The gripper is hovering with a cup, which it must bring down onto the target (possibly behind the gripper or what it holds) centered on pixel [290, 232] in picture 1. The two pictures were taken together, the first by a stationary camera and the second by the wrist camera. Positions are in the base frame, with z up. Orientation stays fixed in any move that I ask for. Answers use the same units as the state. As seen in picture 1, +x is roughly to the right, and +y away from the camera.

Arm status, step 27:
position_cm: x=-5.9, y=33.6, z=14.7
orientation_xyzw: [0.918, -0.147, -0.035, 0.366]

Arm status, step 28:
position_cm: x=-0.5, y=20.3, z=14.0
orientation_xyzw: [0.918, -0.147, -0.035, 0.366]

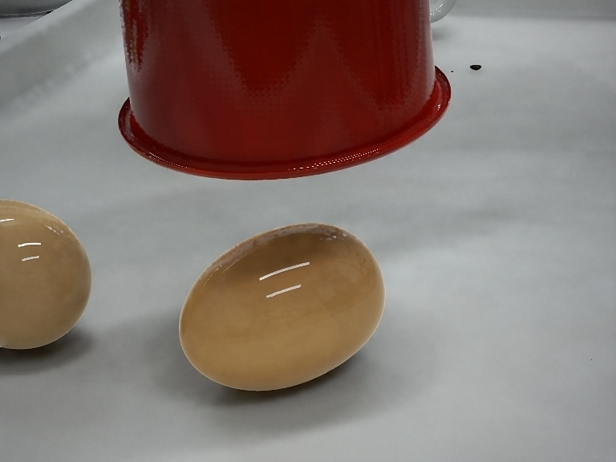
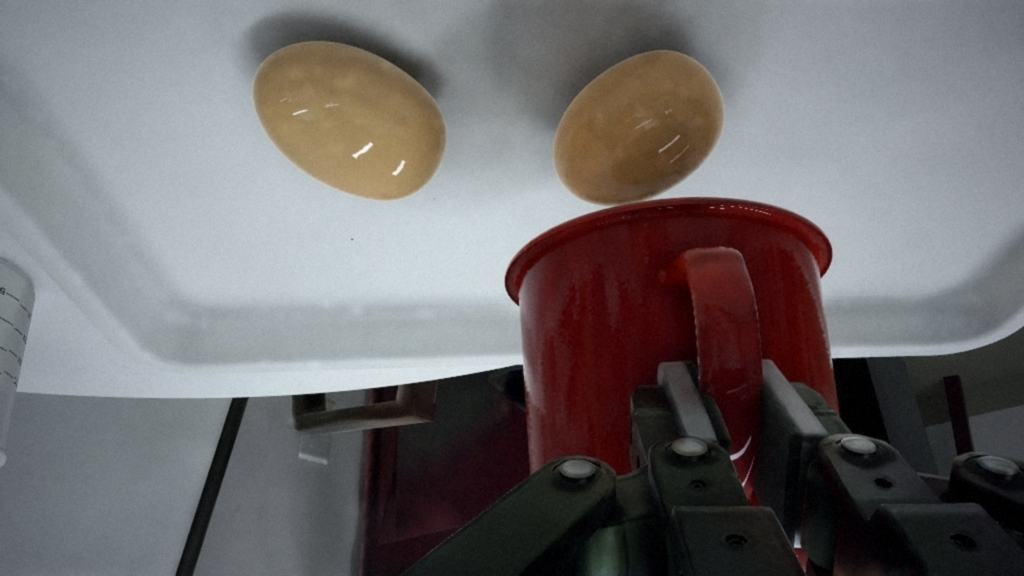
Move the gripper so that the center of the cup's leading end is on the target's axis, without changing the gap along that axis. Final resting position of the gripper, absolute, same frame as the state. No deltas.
x=-0.5, y=19.9, z=14.0
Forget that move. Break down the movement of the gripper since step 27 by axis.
x=5.4, y=-13.3, z=-0.7
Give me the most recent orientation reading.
[0.918, -0.147, -0.035, 0.366]
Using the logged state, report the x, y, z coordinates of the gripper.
x=-0.5, y=20.3, z=14.0
